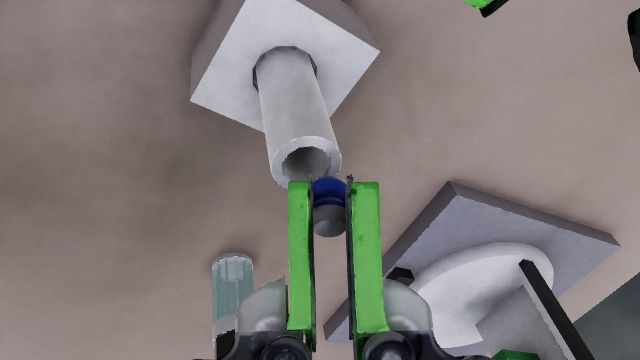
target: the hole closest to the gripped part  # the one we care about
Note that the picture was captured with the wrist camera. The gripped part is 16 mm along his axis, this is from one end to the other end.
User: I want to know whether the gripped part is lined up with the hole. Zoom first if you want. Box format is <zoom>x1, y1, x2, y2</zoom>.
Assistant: <zoom>250, 120, 410, 280</zoom>
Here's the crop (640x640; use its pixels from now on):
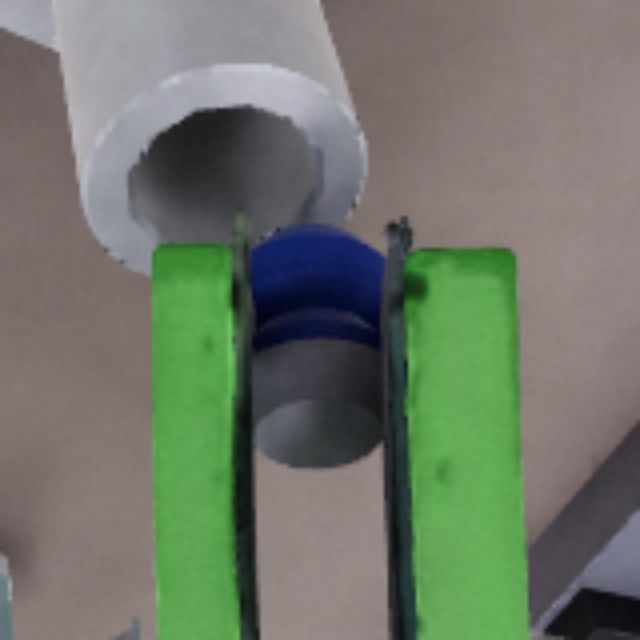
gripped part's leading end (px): (309,261)
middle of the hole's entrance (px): (226,183)
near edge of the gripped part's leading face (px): (297,215)
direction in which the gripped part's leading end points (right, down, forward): [-0.03, -0.78, 0.62]
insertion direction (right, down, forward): [-0.17, -0.66, 0.73]
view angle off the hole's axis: 41°
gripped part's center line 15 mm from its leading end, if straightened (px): (348,401)
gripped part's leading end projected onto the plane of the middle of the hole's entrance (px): (304,242)
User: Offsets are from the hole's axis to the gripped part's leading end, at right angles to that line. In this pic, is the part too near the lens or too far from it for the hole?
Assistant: Too far
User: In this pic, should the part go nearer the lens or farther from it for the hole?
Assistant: Nearer
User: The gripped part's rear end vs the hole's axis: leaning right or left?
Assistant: left
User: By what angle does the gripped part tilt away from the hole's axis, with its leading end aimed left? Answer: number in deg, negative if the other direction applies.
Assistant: -10
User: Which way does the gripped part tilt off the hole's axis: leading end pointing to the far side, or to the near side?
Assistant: near side
